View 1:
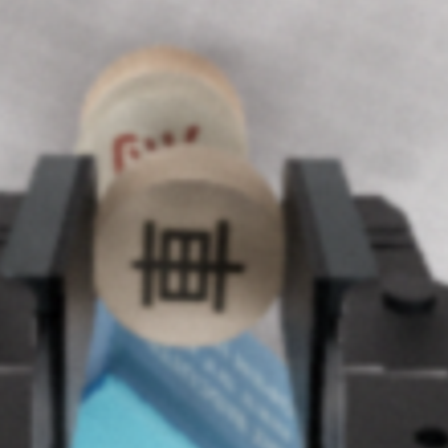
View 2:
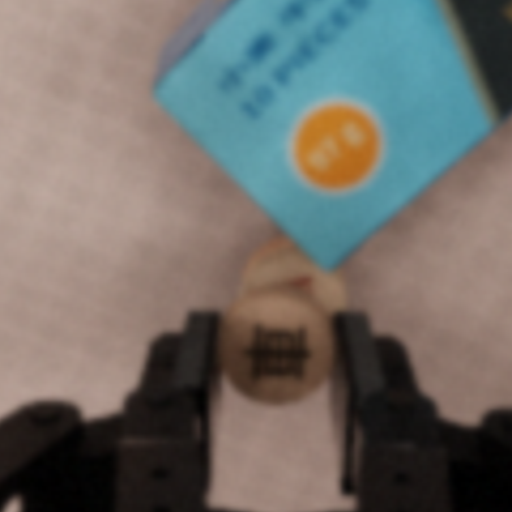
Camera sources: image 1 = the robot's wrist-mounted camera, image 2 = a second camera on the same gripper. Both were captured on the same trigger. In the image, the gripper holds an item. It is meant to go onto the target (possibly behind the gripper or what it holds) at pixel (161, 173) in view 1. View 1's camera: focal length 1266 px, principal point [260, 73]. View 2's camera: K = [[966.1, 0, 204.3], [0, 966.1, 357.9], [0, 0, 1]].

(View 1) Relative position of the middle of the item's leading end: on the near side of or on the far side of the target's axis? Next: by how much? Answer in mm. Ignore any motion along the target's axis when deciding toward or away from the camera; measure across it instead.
0.3 mm to the far side
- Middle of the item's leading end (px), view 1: [189, 226]
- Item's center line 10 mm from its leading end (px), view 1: [188, 264]
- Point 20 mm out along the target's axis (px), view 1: [160, 236]
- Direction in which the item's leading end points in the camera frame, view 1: [-0.04, -0.35, 0.93]
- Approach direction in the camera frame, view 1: [-0.06, -0.33, 0.94]
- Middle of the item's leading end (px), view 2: [276, 335]
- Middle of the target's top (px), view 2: [293, 309]
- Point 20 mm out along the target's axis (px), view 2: [293, 342]
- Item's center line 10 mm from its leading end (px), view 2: [276, 352]
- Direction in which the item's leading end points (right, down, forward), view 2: [0.06, -0.37, 0.93]
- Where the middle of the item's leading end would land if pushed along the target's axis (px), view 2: [276, 308]
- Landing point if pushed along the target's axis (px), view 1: [188, 175]
